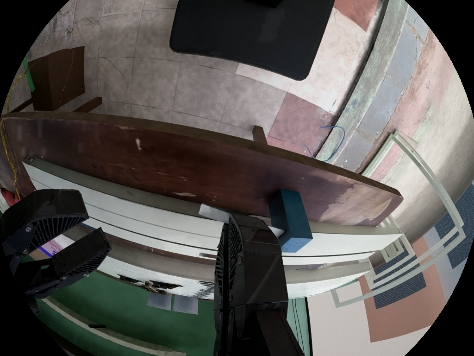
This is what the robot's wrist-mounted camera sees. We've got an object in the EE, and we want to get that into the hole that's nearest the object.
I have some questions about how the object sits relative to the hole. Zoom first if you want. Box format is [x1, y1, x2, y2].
[220, 180, 320, 280]
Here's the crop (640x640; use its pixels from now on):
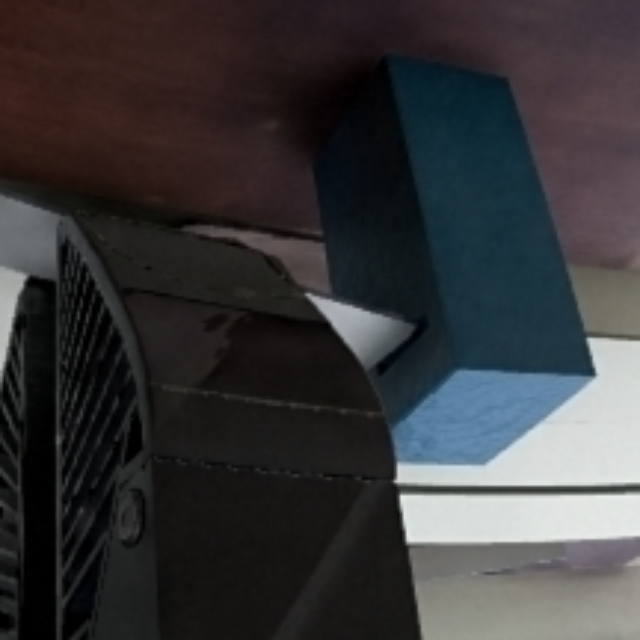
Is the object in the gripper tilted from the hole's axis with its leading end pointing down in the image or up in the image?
down
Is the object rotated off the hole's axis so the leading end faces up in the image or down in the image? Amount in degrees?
9 degrees down
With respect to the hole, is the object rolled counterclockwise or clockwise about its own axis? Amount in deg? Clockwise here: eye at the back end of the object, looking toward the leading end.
2 degrees counterclockwise
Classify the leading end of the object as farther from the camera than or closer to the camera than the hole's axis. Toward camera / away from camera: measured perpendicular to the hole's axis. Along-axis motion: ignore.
closer
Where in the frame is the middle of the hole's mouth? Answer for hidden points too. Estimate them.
[401, 346]
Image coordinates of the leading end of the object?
[392, 348]
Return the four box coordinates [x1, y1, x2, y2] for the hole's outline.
[376, 312, 428, 377]
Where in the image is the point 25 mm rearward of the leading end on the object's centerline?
[236, 303]
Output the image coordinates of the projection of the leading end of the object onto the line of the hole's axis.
[387, 344]
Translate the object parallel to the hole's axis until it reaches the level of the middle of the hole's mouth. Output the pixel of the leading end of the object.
[406, 349]
